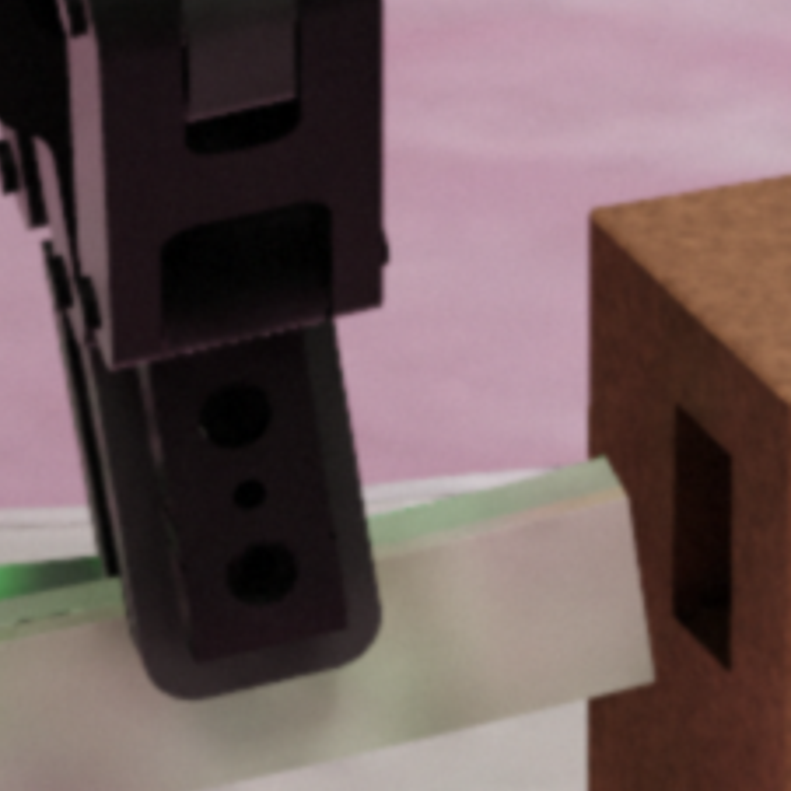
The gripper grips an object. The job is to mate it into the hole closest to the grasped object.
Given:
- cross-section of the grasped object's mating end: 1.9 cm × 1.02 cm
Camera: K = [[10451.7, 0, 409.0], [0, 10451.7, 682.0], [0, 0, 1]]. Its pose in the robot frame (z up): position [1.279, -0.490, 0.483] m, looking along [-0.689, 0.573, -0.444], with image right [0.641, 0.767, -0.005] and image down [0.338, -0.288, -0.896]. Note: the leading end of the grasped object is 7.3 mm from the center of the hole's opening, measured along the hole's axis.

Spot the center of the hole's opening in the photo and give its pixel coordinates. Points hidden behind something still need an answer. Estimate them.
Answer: (702, 536)
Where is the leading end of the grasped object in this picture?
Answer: (630, 568)
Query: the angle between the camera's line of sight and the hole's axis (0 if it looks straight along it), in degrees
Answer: 69°
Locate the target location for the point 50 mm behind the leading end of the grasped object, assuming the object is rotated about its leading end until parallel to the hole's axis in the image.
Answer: (119, 662)
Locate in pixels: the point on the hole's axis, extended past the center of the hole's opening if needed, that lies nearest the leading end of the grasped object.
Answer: (629, 550)
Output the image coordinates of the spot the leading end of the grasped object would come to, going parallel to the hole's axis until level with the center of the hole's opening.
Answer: (703, 555)
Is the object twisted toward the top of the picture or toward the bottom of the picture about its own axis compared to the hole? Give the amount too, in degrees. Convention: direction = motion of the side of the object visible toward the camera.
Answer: up, 1°
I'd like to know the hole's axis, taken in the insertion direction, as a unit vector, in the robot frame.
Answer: [0.30, 0.95, 0.00]
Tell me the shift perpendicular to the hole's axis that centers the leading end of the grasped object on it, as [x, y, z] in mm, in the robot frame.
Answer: [-0.2, 0.1, 1.8]
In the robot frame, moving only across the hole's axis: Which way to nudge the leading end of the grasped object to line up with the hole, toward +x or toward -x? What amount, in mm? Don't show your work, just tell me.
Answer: -x, 0.2 mm
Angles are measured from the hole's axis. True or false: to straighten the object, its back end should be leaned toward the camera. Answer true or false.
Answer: true
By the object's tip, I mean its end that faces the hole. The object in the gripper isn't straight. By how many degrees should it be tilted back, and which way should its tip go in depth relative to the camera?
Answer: 13°, tip away from the camera
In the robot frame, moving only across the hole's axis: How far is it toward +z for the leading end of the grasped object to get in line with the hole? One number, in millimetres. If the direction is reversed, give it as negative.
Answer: 1.8
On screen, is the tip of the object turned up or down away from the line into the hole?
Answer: up
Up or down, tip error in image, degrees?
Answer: Up 2°
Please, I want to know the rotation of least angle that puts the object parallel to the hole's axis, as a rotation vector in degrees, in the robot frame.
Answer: [-8, 2, 11]
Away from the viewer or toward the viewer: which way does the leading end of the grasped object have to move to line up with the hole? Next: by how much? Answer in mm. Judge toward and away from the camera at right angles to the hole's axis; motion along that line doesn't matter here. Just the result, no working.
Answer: toward, 0.6 mm
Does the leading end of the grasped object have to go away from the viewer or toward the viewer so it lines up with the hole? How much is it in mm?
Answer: toward, 0.6 mm
